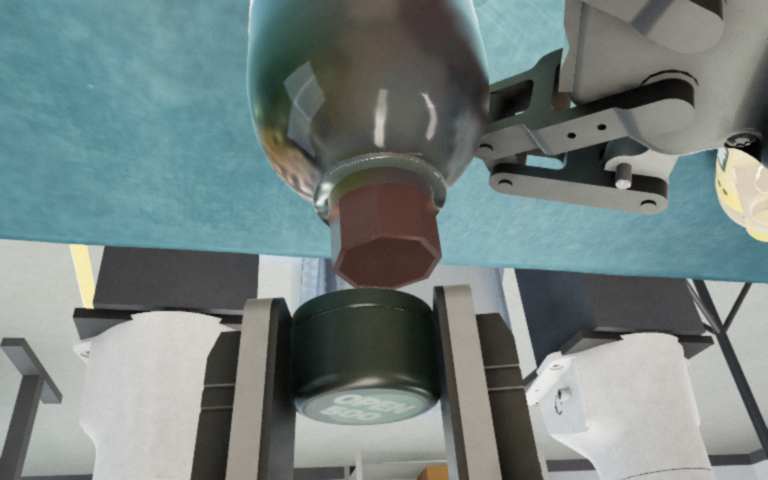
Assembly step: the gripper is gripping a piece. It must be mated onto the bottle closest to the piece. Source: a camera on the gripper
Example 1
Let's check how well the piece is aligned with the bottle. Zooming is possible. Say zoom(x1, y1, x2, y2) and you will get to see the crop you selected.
zoom(240, 180, 540, 480)
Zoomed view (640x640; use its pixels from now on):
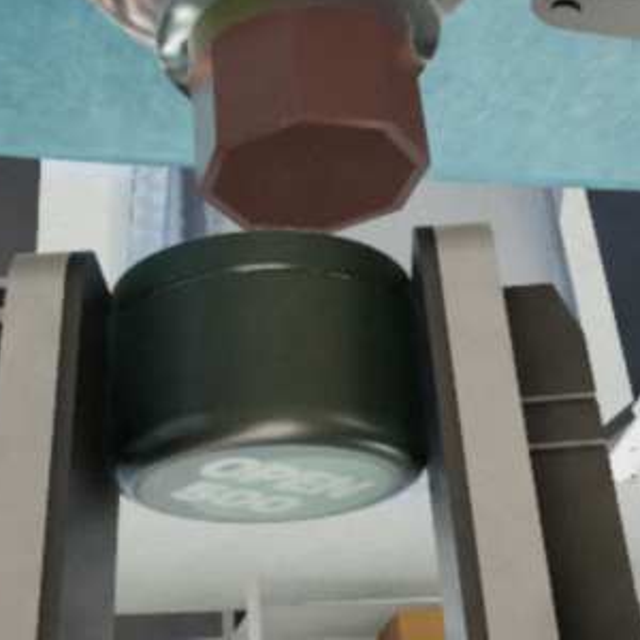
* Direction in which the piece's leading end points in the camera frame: [-0.05, -0.85, 0.52]
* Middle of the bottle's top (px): (312, 179)
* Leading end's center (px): (261, 296)
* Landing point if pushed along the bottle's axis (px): (254, 185)
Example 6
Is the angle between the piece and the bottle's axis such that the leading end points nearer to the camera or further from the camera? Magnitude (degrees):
Nearer, 2 deg
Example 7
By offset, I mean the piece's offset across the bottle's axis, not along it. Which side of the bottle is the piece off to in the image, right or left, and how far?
Left, 6.1 mm
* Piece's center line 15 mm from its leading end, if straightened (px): (271, 442)
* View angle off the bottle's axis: 59 deg
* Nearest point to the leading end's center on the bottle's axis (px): (323, 291)
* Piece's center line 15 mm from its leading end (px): (267, 445)
